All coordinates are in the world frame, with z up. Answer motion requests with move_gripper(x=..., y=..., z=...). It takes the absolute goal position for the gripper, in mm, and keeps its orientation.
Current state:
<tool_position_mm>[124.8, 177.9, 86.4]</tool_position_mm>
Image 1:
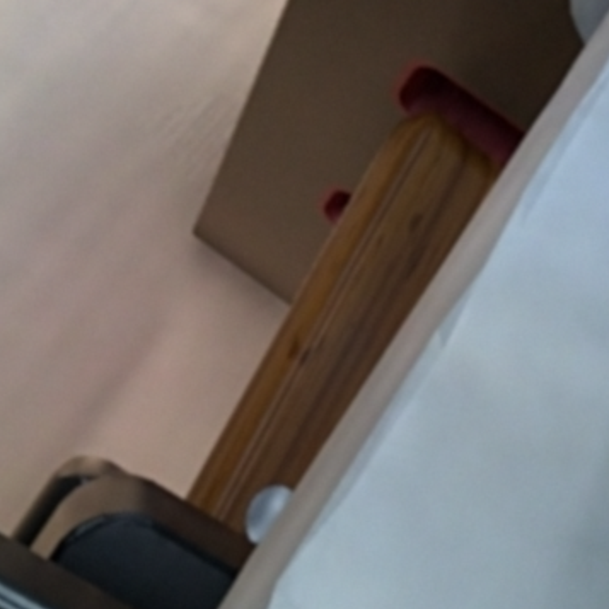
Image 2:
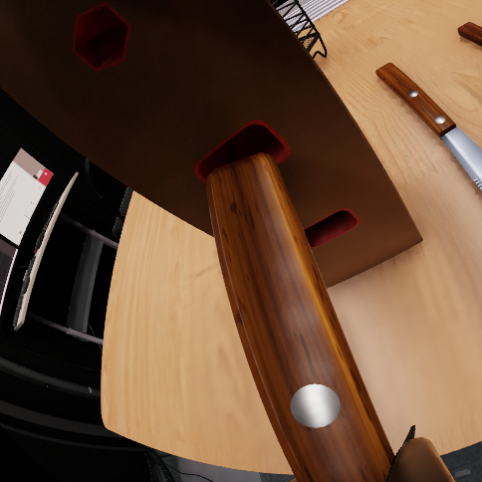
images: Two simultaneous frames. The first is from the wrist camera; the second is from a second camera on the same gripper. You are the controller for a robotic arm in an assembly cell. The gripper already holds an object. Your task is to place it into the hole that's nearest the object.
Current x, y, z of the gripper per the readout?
[124.8, 177.9, 86.4]
